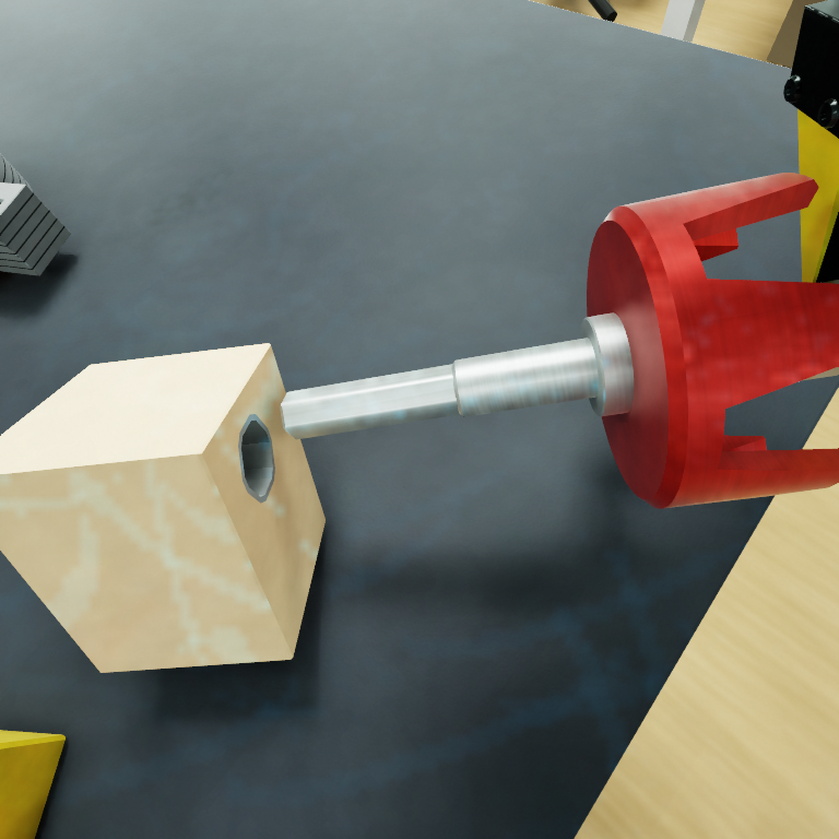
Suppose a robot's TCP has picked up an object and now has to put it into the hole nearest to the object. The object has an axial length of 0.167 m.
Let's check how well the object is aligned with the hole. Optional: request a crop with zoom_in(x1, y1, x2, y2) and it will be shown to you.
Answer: zoom_in(140, 300, 410, 570)
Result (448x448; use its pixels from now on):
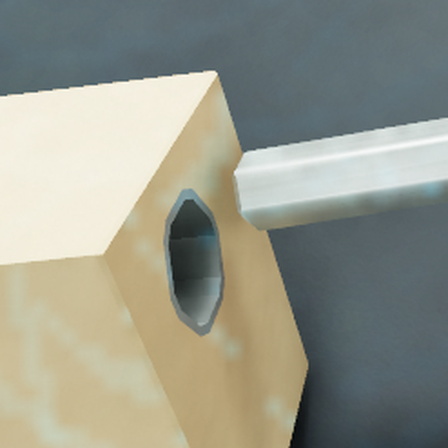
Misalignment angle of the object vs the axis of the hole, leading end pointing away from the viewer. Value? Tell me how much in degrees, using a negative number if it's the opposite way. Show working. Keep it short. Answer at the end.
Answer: Leading end at (247, 192)
20 mm back along its center line: (392, 169)
If it were straight, that would be at (395, 176)
The difference has a component of 1.9 px toward the viewer
At about 1.26 px/mm, that's 1.9 / 1.26 = 1.5 mm
Its back end leans asin(1.5 / 20) = 4° that way, so its leading end points away from the viewer
Answer: 4
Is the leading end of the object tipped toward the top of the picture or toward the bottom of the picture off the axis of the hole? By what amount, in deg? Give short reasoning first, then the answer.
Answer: Leading end at (247, 192)
20 mm back along its center line: (392, 169)
If it were straight, that would be at (395, 176)
The difference has a component of 7.1 px toward the top of the picture
At about 7.69 px/mm, that's 7.1 / 7.69 = 0.9 mm
Its back end leans asin(0.9 / 20) = 3° that way, so its leading end points toward the bottom of the picture
Answer: Down, 3°
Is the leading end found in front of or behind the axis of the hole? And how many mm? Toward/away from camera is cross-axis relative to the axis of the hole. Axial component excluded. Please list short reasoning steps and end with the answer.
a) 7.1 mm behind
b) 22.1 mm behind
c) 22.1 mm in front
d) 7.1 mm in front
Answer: Leading end at (247, 192), hole at (196, 262)
Gap along the axis ≈ 5.0 mm
Pushed straight in, it lands at (211, 196)
Its miss has a component of 21.5 px away from the viewer
Scale that way ≈ 3.03 px/mm
Offset = 21.5 / 3.03 = 7.1 mm
Answer: a
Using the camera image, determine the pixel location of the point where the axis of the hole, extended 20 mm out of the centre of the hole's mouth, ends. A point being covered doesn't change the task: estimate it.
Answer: (353, 245)
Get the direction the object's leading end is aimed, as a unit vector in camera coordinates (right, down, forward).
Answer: [-0.98, 0.15, 0.15]
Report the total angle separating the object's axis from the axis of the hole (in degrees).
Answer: 5°
